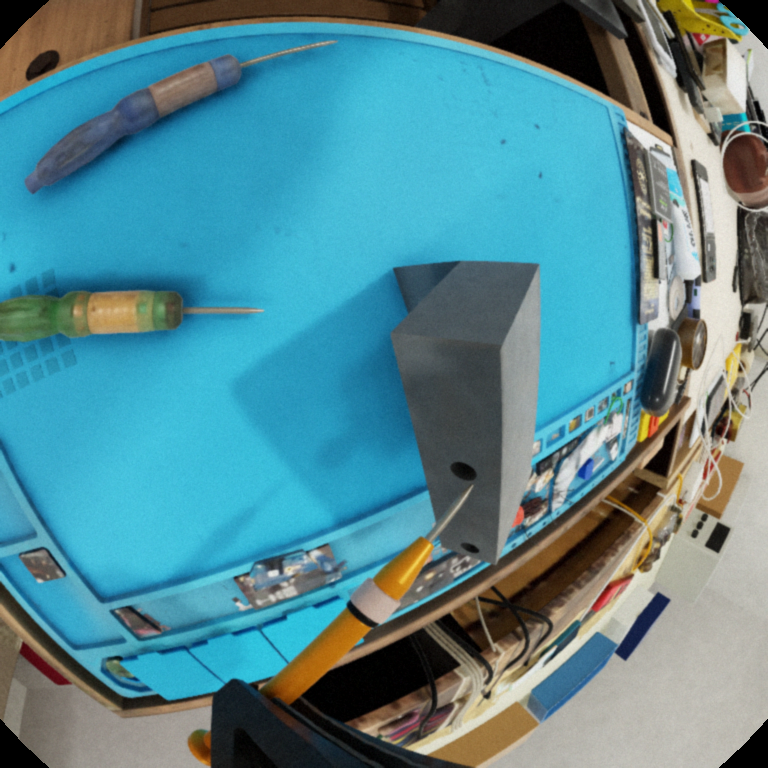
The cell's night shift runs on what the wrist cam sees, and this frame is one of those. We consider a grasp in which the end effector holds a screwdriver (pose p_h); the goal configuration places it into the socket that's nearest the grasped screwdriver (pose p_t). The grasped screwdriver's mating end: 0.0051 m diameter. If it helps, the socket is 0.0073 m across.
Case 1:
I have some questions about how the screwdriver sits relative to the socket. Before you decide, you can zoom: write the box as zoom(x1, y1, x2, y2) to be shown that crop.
zoom(370, 440, 530, 600)
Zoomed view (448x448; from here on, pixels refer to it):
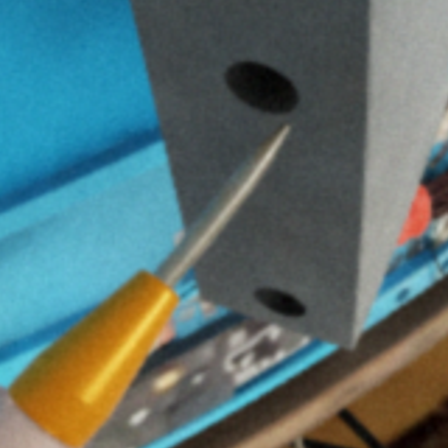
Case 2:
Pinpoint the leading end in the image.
[286, 124]
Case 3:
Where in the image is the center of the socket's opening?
[261, 88]
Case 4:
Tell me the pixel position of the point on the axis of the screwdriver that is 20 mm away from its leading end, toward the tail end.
[147, 300]
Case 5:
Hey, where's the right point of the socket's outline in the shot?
[297, 105]
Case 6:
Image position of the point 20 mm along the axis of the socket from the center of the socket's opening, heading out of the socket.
[164, 271]
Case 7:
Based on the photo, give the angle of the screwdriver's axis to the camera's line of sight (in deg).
76°
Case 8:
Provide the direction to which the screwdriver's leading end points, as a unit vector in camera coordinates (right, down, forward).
[0.65, -0.70, 0.31]
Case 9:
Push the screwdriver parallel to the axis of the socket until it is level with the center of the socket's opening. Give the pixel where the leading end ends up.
[293, 110]
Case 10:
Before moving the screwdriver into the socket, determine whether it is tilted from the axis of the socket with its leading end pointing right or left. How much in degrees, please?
right, 11°
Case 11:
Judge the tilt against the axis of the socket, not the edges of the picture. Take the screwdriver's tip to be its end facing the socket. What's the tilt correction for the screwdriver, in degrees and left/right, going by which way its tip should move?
11° left
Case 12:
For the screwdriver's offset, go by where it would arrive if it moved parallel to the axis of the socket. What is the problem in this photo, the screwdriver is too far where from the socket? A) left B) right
B
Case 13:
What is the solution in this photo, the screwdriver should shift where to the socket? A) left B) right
A
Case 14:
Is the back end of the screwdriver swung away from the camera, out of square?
Yes
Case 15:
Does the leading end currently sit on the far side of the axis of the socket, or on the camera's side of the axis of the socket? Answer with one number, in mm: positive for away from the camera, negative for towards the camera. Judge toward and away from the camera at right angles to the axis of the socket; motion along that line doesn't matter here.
1.0
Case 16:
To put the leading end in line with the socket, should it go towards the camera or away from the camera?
towards
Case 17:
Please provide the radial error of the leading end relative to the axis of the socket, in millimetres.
3.7 mm
